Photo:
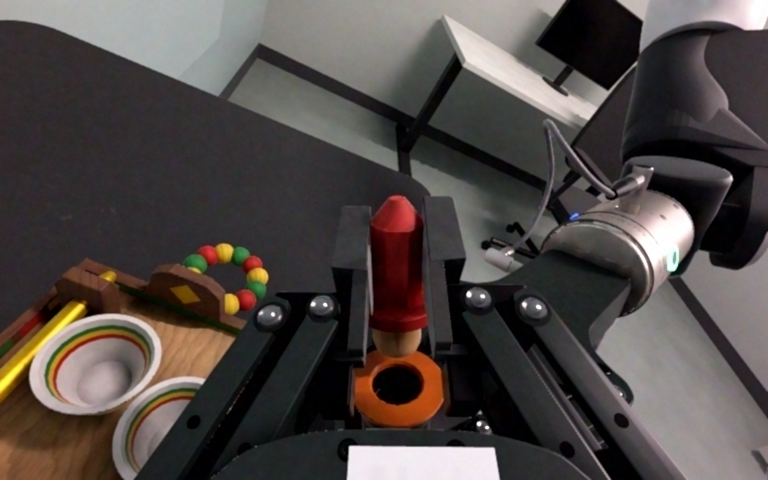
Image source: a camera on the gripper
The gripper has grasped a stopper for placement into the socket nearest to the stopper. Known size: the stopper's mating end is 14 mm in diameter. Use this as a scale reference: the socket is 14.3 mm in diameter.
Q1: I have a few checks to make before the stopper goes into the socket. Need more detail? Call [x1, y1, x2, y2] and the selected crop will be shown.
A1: [270, 130, 610, 470]
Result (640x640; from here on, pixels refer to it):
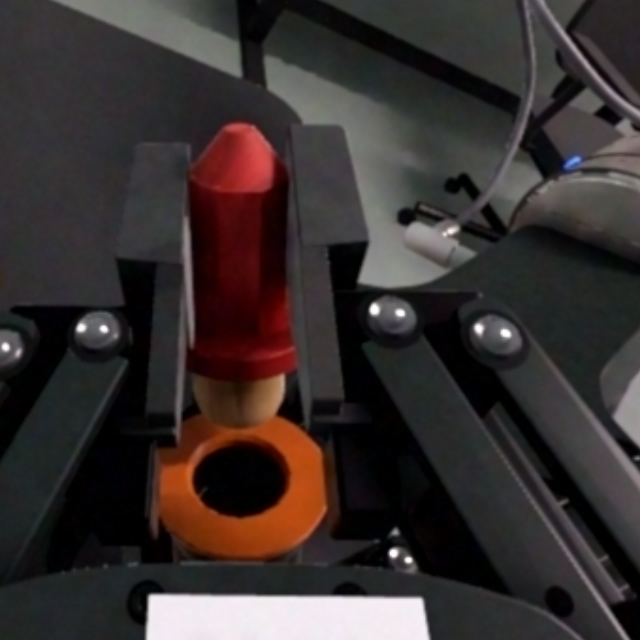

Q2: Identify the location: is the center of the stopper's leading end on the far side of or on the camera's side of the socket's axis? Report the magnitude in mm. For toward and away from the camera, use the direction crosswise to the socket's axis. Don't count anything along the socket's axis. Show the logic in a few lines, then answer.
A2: Leading end at x=238, y=401, socket at x=238, y=473
Gap along the axis ≈ 7.1 mm
Pushed straight in, it lands at x=237, y=434
Its miss has a component of 38.4 px away from the camera
Scale that way ≈ 4.98 px/mm
Offset = 38.4 / 4.98 = 7.7 mm
Answer: 7.7 mm to the far side

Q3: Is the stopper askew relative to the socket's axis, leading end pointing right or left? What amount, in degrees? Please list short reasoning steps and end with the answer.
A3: Leading end at x=238, y=401
30 mm back along its center line: x=238, y=234
If it were straight, that would be at x=241, y=235
The difference has a component of 2.9 px left
At about 7.26 px/mm, that's 2.9 / 7.26 = 0.4 mm
Its back end leans asin(0.4 / 30) = 1° that way, so its leading end points right
Answer: 1° right

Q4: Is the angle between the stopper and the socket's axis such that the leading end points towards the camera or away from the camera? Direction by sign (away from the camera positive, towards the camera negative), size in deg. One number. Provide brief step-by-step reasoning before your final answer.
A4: Leading end at x=238, y=401
30 mm back along its center line: x=238, y=234
If it were straight, that would be at x=241, y=235
The difference has a component of 1.7 px away from the camera
At about 3.54 px/mm, that's 1.7 / 3.54 = 0.5 mm
Its back end leans asin(0.5 / 30) = 1° that way, so its leading end points towards the camera
Answer: -1

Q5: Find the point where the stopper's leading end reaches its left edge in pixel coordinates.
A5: x=196, y=400

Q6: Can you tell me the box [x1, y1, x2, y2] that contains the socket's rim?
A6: [189, 435, 286, 515]

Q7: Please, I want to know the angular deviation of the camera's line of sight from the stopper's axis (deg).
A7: 48

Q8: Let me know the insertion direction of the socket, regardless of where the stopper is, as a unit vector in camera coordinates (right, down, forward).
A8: [0.00, 0.89, 0.45]

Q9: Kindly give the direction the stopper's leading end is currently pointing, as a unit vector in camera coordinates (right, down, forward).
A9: [0.01, 0.90, 0.44]

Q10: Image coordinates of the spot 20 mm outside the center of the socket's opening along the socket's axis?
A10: x=240, y=370

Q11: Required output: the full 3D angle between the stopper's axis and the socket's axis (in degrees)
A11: 1
